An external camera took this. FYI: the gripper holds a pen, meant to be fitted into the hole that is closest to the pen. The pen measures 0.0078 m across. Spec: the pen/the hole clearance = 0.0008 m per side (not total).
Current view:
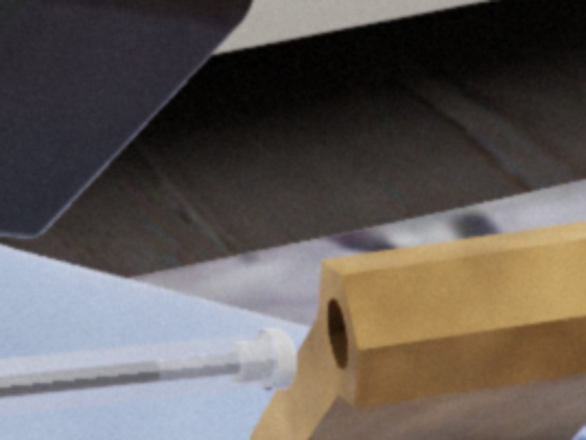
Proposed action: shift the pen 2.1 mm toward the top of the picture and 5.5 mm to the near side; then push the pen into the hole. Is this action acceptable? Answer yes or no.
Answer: No. That move goes the wrong way. Swing the pen's tail end 2.6 degrees toward the bottom of the picture and 9.9 degrees to the far side, pivoting on its leading end. Move the pen 2.1 mm toward the top of the picture and 5.5 mm to the far side. Then push it straight in.
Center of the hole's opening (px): [337, 333]
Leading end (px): [286, 358]
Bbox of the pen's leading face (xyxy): [274, 327, 299, 388]
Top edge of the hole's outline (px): [332, 296]
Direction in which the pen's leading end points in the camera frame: [0.92, -0.08, 0.38]
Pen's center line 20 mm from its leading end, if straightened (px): [134, 381]
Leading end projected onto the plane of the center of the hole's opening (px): [350, 348]
